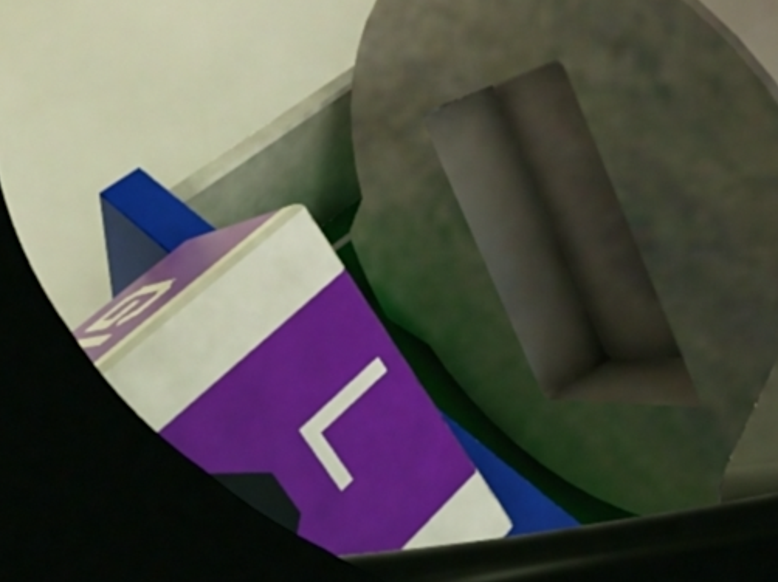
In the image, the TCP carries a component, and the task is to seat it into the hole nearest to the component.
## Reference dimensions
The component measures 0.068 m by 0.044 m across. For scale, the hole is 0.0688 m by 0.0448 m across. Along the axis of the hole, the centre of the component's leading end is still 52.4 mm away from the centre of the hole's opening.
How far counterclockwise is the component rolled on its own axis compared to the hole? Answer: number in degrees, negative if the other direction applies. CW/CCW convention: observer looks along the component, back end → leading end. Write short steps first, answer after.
Across its leading end, its midline runs from x=239, y=220 to x=438, y=514
Matched to the hole, that would run from x=238, y=220 to x=439, y=515
So it's rolled about 1° clockwise
Answer: -1
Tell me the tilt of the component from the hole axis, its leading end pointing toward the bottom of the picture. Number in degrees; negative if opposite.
-11
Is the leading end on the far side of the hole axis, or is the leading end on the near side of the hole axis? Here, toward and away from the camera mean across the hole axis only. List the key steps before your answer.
Leading end at x=343, y=373, hole at x=551, y=250
Gap along the axis ≈ 52.4 mm
Pushed straight in, it lands at x=553, y=248
Its miss has a component of 2.4 px to the near side
Scale that way ≈ 3.18 px/mm
Offset = 2.4 / 3.18 = 0.8 mm
Answer: near side
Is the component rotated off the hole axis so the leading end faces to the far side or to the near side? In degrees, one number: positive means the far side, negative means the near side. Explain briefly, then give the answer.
Leading end at x=343, y=373
20 mm back along its center line: x=267, y=442
If it were straight, that would be at x=254, y=426
The difference has a component of 1.5 px to the near side
At about 1.84 px/mm, that's 1.5 / 1.84 = 0.8 mm
Its back end leans asin(0.8 / 20) = 2° that way, so its leading end points to the far side
Answer: 2
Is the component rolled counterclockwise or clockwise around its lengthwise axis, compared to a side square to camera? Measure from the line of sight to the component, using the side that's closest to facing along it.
clockwise
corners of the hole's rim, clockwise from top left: x=419, y=113, x=560, y=58, x=703, y=407, x=544, y=399
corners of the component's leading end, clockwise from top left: x=187, y=238, x=304, y=198, x=518, y=526, x=372, y=505
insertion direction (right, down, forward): [0.83, -0.47, 0.29]
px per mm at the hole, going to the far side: 3.2
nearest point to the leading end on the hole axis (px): x=342, y=374
